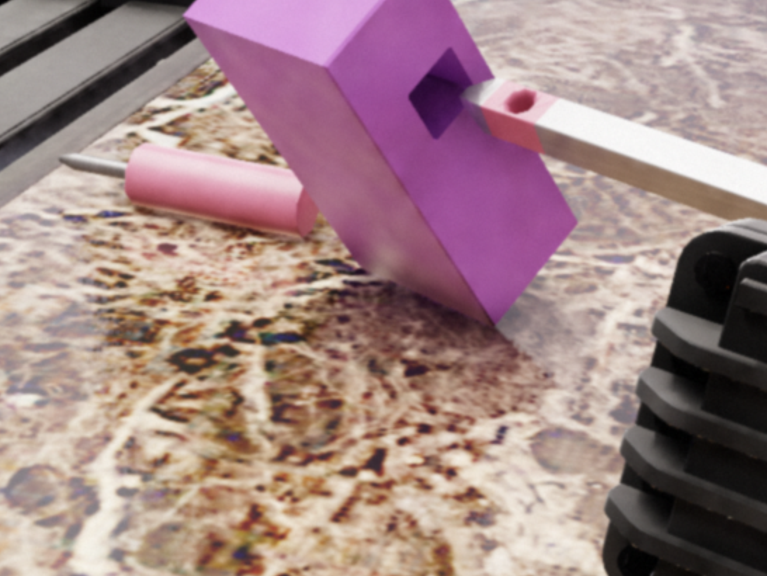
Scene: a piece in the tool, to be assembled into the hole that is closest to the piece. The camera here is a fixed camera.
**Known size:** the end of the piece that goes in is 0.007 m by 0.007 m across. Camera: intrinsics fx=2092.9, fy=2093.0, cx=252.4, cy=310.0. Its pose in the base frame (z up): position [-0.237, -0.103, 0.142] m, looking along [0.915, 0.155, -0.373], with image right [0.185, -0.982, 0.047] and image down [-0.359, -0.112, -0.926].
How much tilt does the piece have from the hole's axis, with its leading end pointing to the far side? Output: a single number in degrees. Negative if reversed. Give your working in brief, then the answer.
If it were straight, the piece would be seen about 48° from end-on
It's seen about 48° from end-on
Its back end leans 48 - 48 = 0°
Final answer: 0

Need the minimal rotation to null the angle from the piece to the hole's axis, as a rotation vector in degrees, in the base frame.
[0, 0, -1]

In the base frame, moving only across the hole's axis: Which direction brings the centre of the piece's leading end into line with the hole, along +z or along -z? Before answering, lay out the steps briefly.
Move toward the bottom of the picture ≈ 0.9 mm, along [-0.28, 0.24, -0.93]
Move to the far side ≈ -5.1 mm, along [0.71, -0.60, -0.37]
z: 0.9 × -0.93 + -5.1 × -0.37 = 1.0 mm
Final answer: +z

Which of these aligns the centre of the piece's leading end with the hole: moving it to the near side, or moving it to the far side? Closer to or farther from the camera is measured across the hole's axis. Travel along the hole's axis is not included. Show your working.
Leading end at (465, 96), hole at (442, 94)
Gap along the axis ≈ 0.4 mm
Pushed straight in, it lands at (464, 95)
Its miss has a component of 20.7 px to the far side
Scale that way ≈ 4.03 px/mm
Offset = 20.7 / 4.03 = 5.1 mm
Final answer: near side

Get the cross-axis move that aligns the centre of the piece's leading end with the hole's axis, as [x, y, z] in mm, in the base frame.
[-3.9, 3.3, 1.1]

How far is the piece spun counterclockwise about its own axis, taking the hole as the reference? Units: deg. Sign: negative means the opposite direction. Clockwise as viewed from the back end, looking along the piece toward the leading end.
-7
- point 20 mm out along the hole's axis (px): (529, 124)
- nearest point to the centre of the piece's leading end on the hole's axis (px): (444, 94)
